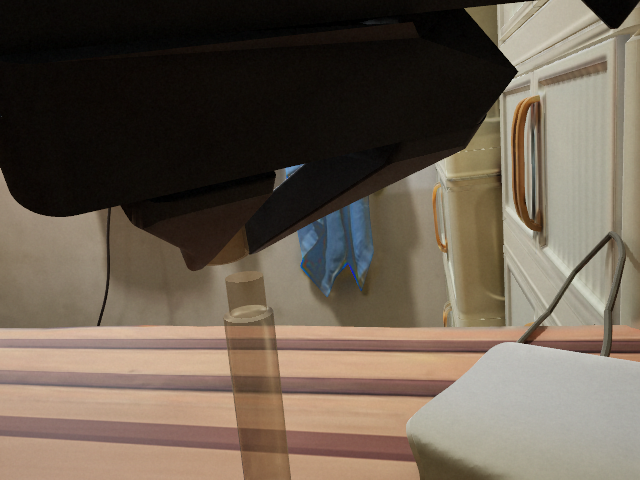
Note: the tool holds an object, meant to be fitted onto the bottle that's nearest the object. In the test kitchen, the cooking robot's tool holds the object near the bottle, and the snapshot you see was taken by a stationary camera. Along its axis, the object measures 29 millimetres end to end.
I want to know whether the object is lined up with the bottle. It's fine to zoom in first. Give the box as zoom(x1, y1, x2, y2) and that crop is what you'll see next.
zoom(170, 190, 310, 330)
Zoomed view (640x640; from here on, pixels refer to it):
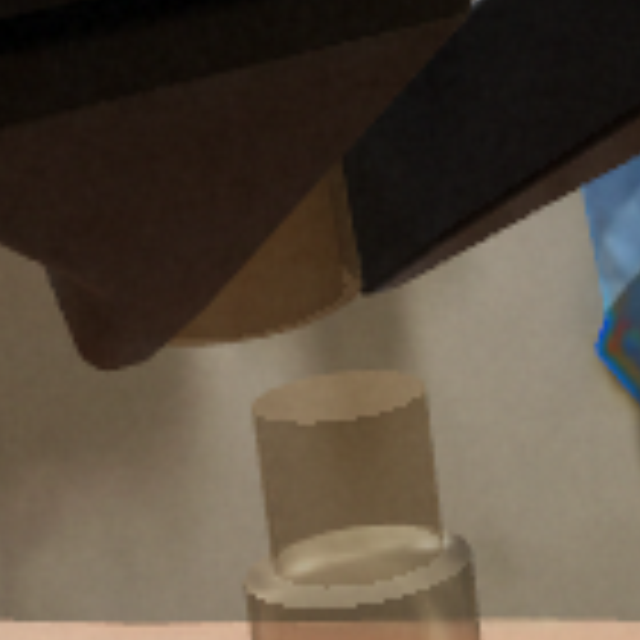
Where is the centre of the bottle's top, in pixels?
(339, 395)
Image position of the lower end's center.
(247, 302)
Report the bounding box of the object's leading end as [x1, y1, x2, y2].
[130, 261, 362, 346]
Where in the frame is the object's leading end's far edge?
(243, 266)
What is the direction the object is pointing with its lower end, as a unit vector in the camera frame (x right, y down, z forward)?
[0.13, 0.94, 0.32]
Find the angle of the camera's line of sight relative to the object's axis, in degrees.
72
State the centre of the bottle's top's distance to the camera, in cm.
15.2 cm
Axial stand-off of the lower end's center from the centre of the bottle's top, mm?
6 mm
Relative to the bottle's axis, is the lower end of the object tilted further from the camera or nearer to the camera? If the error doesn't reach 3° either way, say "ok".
further
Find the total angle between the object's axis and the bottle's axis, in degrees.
6
